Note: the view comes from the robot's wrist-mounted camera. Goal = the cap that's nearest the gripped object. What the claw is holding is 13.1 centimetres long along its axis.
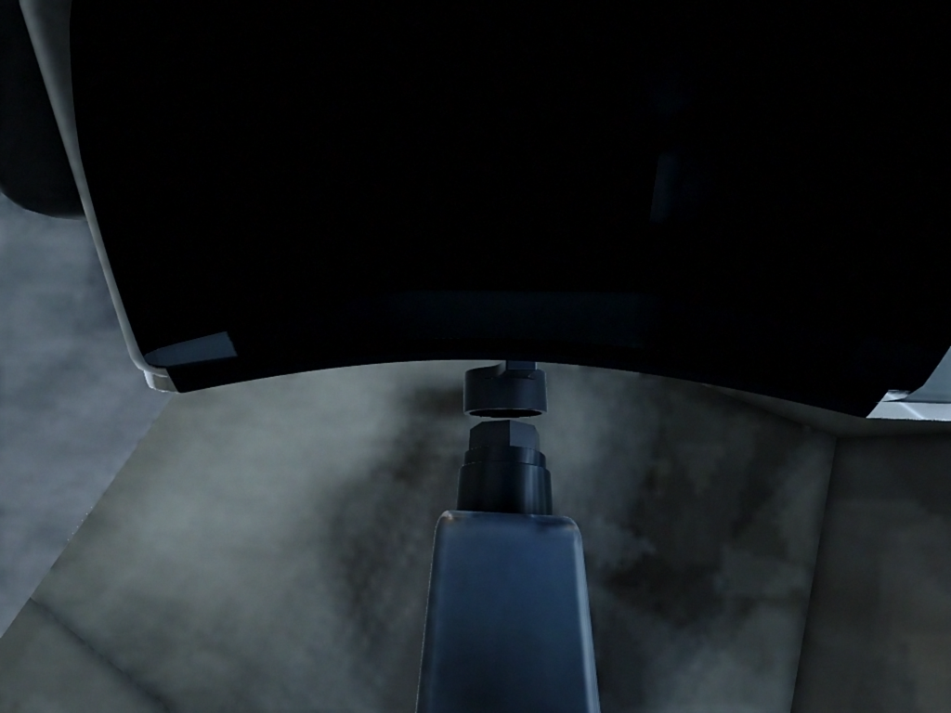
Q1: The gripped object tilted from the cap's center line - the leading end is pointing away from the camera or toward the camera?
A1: Away

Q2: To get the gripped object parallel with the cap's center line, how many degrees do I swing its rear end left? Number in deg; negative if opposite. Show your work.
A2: Leading end at x=504, y=432
50 mm back along its center line: x=503, y=605
If it were straight, that would be at x=507, y=593
The difference has a component of 3.4 px left
At about 3.36 px/mm, that's 3.4 / 3.36 = 1.0 mm
Its rear end leans asin(1.0 / 50) = 1° that way, so its leading end points right
Final answer: -1

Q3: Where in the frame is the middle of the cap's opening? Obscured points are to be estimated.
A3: x=505, y=413

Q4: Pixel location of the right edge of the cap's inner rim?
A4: x=542, y=413

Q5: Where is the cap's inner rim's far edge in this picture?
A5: x=505, y=417

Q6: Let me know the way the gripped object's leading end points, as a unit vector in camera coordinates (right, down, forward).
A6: [0.05, -0.85, 0.53]

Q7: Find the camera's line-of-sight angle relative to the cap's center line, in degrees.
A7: 83°

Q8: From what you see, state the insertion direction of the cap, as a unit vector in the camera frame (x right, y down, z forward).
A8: [0.01, -0.96, 0.29]

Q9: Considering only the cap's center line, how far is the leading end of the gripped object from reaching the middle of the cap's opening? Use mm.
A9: 6.4 mm

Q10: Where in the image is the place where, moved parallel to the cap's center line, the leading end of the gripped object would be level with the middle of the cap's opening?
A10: x=504, y=414

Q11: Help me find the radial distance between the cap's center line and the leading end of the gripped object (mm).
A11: 1.7 mm
